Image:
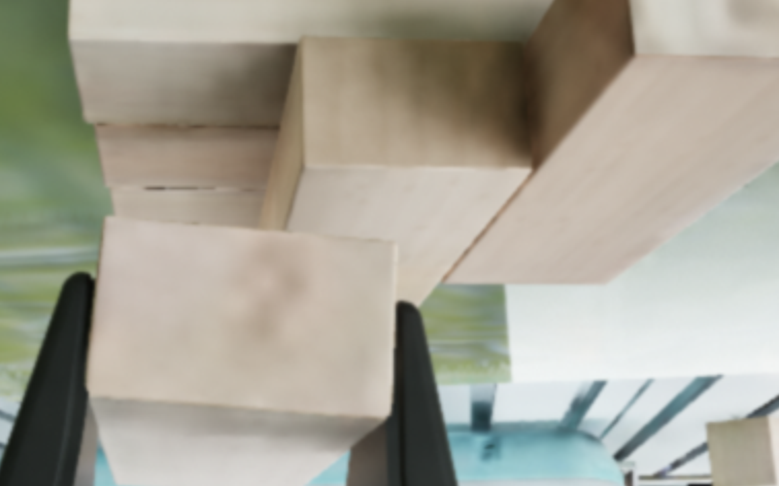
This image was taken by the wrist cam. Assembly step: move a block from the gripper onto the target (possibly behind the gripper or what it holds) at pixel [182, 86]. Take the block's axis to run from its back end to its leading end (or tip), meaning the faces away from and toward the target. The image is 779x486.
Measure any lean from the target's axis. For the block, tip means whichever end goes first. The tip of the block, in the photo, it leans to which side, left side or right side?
right

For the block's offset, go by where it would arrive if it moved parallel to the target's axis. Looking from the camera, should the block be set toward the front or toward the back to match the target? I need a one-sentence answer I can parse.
It should be set toward the front.

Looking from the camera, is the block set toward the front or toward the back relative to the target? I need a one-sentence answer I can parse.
It is set toward the back.

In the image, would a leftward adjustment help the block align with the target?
Yes
